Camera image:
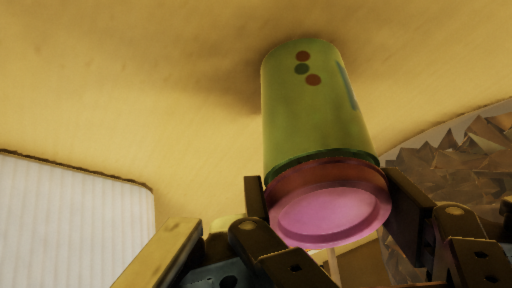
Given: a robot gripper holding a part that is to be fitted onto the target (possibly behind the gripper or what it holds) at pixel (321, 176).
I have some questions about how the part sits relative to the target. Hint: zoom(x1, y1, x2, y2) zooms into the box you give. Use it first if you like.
zoom(210, 58, 440, 288)
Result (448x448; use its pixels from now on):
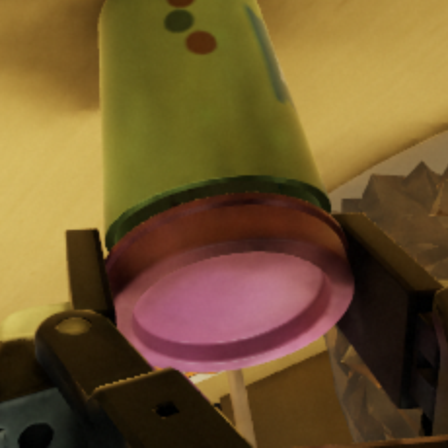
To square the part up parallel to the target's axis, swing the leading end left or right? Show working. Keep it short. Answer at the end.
Leading end at (221, 272)
10 mm back along its center line: (231, 316)
If it were straight, that would be at (230, 321)
The difference has a component of 2.2 px right
At about 5.32 px/mm, that's 2.2 / 5.32 = 0.4 mm
Its rear end leans asin(0.4 / 10) = 2° that way, so its leading end points left
Answer: right
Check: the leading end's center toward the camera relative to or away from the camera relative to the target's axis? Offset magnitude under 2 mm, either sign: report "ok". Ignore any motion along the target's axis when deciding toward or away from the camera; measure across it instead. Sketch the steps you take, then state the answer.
Leading end at (221, 272), target at (216, 231)
Gap along the axis ≈ 7.5 mm
Pushed straight on, it lands at (215, 237)
Its miss has a component of 6.2 px away from the camera
Scale that way ≈ 2.0 px/mm
Offset = 6.2 / 2.0 = 3.1 mm
Answer: away
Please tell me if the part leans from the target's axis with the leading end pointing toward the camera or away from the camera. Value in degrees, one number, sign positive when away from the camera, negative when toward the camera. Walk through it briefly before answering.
If it were straight, the part would be seen about 69° from end-on
It's seen about 57° from end-on
Its rear end leans 69 - 57 = 12° toward the camera, so its leading end points away from the camera
Answer: 12
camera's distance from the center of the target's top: 16.5 cm
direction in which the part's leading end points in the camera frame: [-0.09, -0.74, 0.67]
